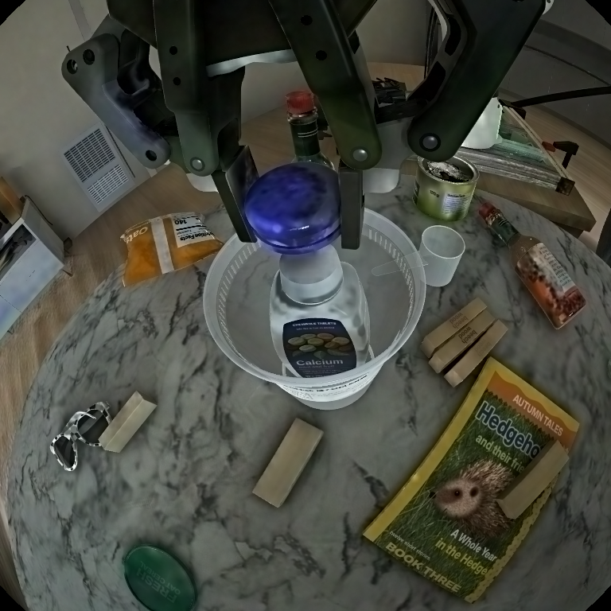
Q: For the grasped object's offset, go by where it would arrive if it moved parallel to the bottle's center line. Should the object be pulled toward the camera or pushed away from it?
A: pushed

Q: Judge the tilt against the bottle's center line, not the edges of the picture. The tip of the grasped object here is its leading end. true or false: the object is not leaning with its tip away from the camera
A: false

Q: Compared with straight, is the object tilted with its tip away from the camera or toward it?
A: It's tilted with its tip away from the camera.

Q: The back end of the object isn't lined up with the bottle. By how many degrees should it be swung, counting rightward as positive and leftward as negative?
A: +2°
